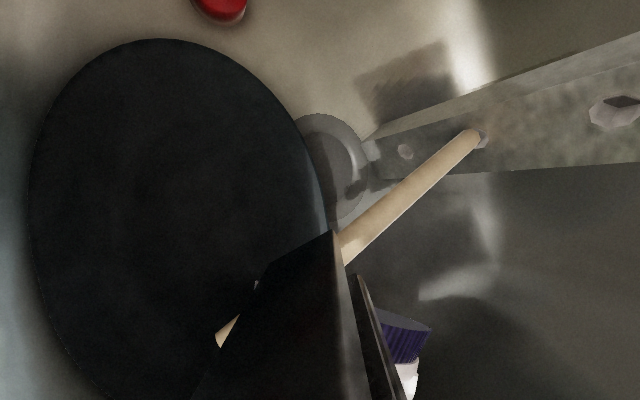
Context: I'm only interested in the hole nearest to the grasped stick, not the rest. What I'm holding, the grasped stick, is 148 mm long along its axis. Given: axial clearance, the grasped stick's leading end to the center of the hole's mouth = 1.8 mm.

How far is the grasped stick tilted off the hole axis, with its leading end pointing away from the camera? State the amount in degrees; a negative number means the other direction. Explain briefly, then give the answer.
If it were straight, the grasped stick would be seen about 39° from end-on
It's seen about 33° from end-on
Its back end leans 39 - 33 = 6° nearer to the camera, so its leading end points further from the camera
Final answer: 6
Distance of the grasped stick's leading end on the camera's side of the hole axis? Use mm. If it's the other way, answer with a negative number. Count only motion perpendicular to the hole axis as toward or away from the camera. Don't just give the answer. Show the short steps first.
Leading end at (469, 138), hole at (475, 138)
Gap along the axis ≈ 1.8 mm
Pushed straight in, it lands at (471, 136)
Its miss has a component of 0.4 px further from the camera
Scale that way ≈ 1.66 px/mm
Offset = 0.4 / 1.66 = 0.2 mm
Final answer: -0.2
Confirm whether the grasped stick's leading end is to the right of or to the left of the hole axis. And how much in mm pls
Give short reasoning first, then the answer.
Leading end at (469, 138), hole at (475, 138)
Gap along the axis ≈ 1.8 mm
Pushed straight in, it lands at (471, 136)
Its miss has a component of 4.3 px to the left
Scale that way ≈ 1.92 px/mm
Offset = 4.3 / 1.92 = 2.2 mm
Final answer: 2.2 mm left
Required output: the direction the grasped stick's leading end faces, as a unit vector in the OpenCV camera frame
[0.74, -0.53, 0.42]
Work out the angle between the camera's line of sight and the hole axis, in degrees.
38
